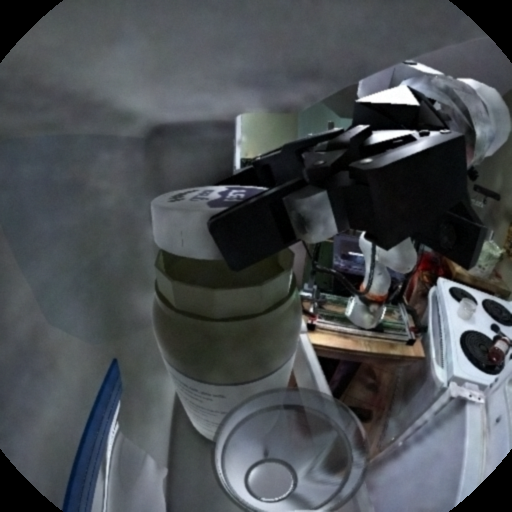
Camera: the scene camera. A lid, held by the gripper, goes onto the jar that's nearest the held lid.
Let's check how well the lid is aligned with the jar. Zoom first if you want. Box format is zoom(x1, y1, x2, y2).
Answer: zoom(90, 110, 370, 390)
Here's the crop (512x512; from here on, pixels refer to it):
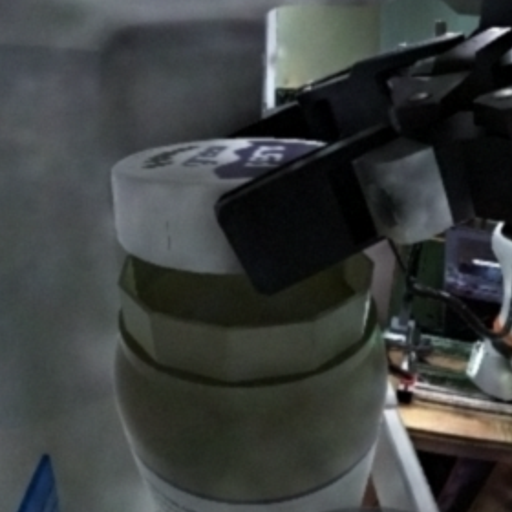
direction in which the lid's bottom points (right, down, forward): [-0.03, 0.90, 0.42]
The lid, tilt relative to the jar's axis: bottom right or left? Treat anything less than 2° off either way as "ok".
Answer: ok
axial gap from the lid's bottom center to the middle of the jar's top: 6 mm
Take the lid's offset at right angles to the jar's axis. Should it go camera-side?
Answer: Yes.
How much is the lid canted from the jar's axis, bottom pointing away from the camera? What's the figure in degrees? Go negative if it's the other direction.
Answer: 0
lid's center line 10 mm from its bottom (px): x=246, y=184
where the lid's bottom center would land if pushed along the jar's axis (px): x=247, y=238
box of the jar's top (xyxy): [120, 218, 374, 328]
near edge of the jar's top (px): x=248, y=329
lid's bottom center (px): x=247, y=217
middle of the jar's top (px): x=245, y=257
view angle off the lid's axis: 72°
